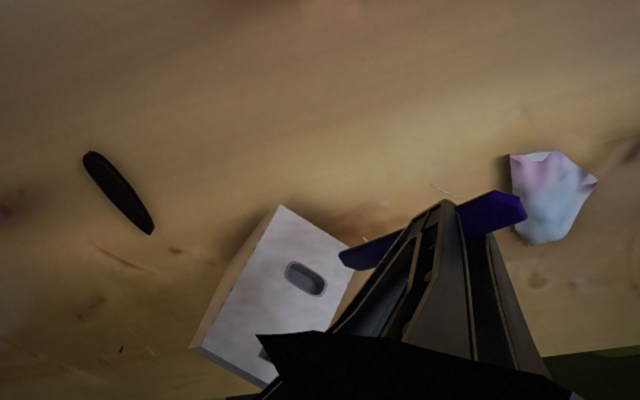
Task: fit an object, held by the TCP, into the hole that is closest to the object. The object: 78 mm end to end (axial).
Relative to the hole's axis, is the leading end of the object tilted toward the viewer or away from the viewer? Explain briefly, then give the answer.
If it were straight, the object would be seen about 27° from end-on
It's seen about 31° from end-on
Its tail end leans 31 - 27 = 4° away from the viewer, so its leading end points toward the viewer
=> Toward
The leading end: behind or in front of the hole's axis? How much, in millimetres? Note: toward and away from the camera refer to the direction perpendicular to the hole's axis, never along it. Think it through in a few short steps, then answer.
Leading end at [347, 263], hole at [306, 279]
Gap along the axis ≈ 33.8 mm
Pushed straight in, it lands at [312, 278]
Its miss has a component of 6.5 px away from the viewer
Scale that way ≈ 2.3 px/mm
Offset = 6.5 / 2.3 = 2.8 mm
=> Behind, 2.8 mm
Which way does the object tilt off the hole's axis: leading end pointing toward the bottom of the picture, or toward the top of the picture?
Up
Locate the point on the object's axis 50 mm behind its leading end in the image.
[438, 231]
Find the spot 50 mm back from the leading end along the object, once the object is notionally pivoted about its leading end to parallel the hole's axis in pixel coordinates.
[425, 229]
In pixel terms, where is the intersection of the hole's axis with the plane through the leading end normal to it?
[339, 264]
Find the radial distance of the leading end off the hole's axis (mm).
2.9 mm
